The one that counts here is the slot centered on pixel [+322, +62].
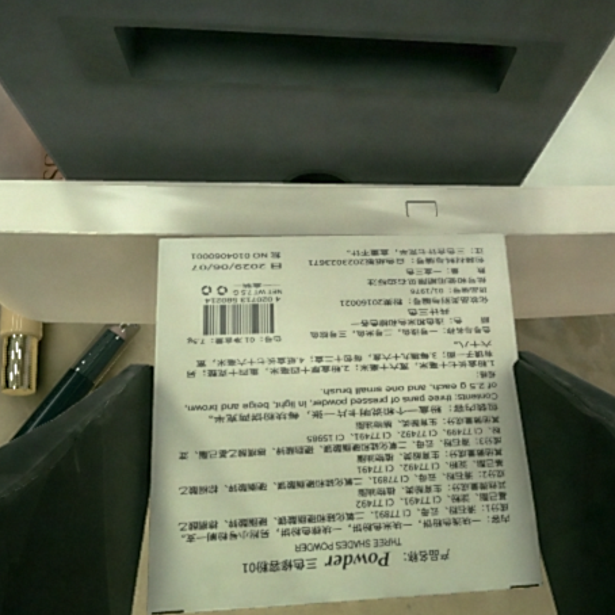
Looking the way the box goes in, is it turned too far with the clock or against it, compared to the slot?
Against it

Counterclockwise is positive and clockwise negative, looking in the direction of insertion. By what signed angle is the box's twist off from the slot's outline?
+1.6°

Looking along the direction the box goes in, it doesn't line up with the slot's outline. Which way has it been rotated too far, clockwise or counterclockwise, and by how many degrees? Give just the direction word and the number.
counterclockwise 1.6

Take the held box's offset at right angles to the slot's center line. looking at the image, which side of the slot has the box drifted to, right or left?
right

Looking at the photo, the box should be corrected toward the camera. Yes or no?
Yes
